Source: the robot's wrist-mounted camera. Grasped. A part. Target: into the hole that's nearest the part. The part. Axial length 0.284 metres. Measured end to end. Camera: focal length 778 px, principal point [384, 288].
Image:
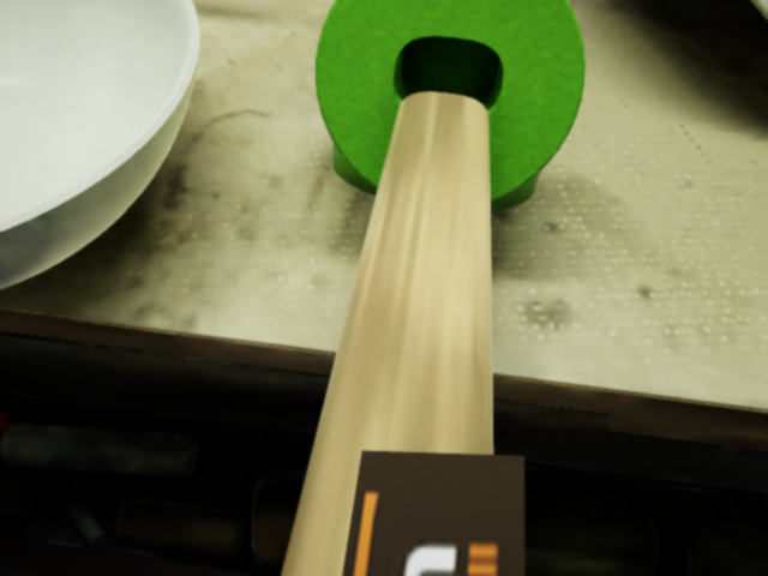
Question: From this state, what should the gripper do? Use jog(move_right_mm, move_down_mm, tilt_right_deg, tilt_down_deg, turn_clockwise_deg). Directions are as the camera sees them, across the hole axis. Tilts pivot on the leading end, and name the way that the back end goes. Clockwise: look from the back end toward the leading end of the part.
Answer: jog(0.9, -9.6, 1, -9, 0)
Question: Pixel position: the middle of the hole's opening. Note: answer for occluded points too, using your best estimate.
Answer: [447, 80]
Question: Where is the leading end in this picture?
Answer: [442, 124]
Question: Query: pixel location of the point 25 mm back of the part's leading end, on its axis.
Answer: [436, 167]
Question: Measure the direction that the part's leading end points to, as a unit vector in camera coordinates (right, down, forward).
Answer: [0.11, -0.54, 0.83]
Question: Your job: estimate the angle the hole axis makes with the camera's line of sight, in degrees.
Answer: 10
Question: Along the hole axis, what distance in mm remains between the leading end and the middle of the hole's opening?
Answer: Can't tell exactly when looking along the axis: probably 0 to 20 mm. A side view would settle it.
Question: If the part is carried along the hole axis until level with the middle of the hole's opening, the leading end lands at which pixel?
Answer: [442, 120]
